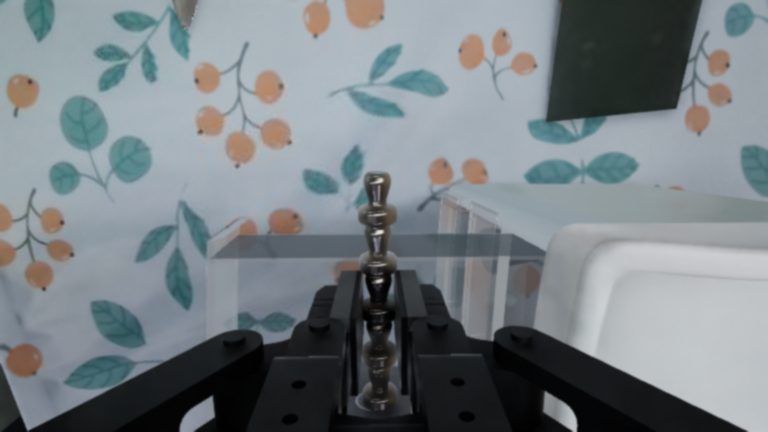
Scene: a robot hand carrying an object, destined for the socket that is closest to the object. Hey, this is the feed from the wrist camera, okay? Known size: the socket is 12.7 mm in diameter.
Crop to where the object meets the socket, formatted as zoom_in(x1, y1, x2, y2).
zoom_in(310, 250, 490, 430)
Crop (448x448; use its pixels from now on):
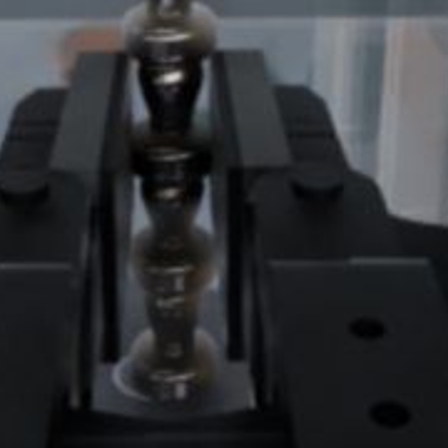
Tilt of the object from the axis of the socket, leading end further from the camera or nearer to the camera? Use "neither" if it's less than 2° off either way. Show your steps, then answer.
If it were straight, the object would be seen about 60° from end-on
It's seen about 55° from end-on
Its rear end leans 60 - 55 = 5° nearer to the camera, so its leading end points further from the camera
So: further
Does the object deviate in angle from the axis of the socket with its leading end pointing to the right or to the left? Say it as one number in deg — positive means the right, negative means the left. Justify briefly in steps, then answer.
Leading end at [174, 380]
50 mm back along its center line: [169, 32]
If it were straight, that would be at [170, 21]
The difference has a component of 1.0 px to the left
At about 7.84 px/mm, that's 1.0 / 7.84 = 0.1 mm
Its rear end leans asin(0.1 / 50) = 0° that way
So: 0
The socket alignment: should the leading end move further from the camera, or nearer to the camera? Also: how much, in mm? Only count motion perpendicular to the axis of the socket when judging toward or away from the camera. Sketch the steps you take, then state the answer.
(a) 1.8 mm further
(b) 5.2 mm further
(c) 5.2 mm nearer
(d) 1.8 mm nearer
Leading end at [174, 380], socket at [163, 373]
Gap along the axis ≈ 1.8 mm
Pushed straight in, it lands at [174, 393]
Its miss has a component of 20.3 px nearer to the camera
Scale that way ≈ 3.87 px/mm
Offset = 20.3 / 3.87 = 5.2 mm
So: b
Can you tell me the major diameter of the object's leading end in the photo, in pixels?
88
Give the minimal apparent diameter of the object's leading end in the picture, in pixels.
54
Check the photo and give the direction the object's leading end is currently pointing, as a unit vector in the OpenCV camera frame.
[0.01, 0.97, 0.24]
